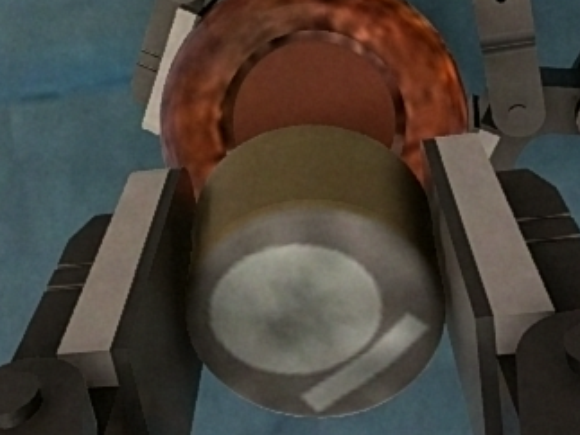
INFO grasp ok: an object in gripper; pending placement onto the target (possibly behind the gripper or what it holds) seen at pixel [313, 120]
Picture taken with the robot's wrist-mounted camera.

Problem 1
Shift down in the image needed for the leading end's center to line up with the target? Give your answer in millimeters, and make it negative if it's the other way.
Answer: -14.3
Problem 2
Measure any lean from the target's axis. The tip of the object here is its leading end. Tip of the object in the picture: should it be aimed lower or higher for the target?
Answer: lower
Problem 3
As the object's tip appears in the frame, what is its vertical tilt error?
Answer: Tip tilted up
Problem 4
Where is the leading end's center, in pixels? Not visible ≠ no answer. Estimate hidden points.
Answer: (311, 230)
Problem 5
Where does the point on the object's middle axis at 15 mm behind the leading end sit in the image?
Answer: (313, 304)
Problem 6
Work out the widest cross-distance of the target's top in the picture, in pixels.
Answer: 164 px
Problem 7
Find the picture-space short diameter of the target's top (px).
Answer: 160 px
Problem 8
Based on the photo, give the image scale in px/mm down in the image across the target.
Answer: 6.5
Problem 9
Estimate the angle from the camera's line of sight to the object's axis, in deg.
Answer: 33.3°
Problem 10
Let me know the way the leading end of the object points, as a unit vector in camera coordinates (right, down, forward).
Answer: [0.07, -0.37, 0.93]
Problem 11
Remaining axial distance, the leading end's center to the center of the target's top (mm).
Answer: Can't tell exactly from nearly end-on: about 16 to 31 mm. A side view would settle it.
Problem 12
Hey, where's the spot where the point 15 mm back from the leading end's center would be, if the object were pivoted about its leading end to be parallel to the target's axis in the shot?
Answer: (313, 245)
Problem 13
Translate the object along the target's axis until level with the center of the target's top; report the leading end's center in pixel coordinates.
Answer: (310, 214)
